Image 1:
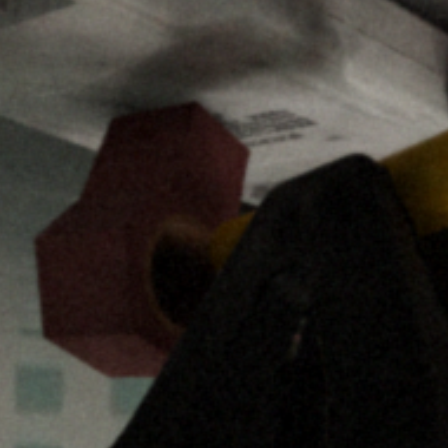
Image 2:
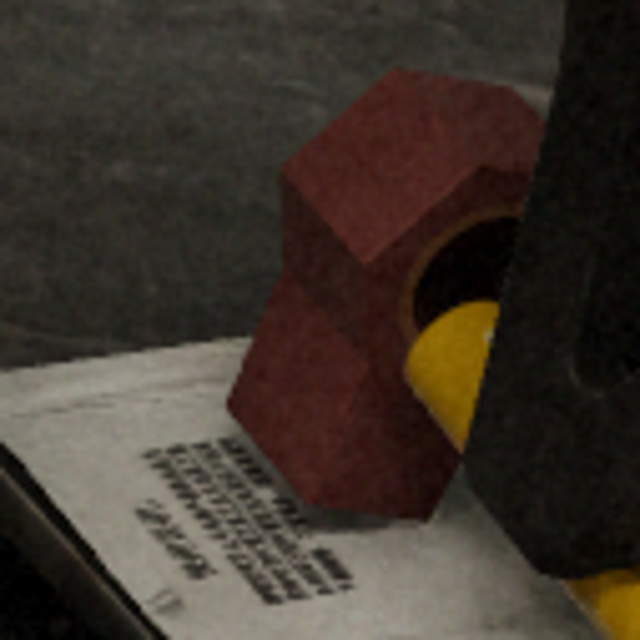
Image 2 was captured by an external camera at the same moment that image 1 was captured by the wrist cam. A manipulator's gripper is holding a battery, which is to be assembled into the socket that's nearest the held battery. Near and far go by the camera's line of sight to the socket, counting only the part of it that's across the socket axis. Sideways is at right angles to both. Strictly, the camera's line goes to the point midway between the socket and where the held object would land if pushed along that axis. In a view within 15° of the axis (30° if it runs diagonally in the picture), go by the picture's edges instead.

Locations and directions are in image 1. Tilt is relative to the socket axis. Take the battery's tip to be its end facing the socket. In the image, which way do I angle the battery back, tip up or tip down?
Tip up

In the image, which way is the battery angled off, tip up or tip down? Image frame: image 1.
Tip down

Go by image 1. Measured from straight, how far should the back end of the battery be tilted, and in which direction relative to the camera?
3°, away from the camera

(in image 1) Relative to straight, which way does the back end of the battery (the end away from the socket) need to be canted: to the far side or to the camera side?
Far side

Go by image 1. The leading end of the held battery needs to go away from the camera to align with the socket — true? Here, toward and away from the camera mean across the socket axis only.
no

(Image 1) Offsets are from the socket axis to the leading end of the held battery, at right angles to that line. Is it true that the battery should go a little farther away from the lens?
No
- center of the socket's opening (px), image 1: [186, 276]
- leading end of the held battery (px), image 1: [229, 263]
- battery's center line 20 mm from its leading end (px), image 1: [354, 215]
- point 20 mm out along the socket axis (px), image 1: [321, 262]
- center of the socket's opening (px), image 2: [484, 285]
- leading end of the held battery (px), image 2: [448, 335]
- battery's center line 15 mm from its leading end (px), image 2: [542, 456]
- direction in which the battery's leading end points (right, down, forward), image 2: [-0.50, -0.67, 0.55]
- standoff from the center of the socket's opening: 3 mm
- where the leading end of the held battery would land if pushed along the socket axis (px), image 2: [431, 315]
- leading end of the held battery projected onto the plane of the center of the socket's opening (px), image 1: [210, 265]

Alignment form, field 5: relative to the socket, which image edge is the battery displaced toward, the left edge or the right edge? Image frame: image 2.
Left edge

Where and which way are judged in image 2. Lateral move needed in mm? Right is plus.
5 mm
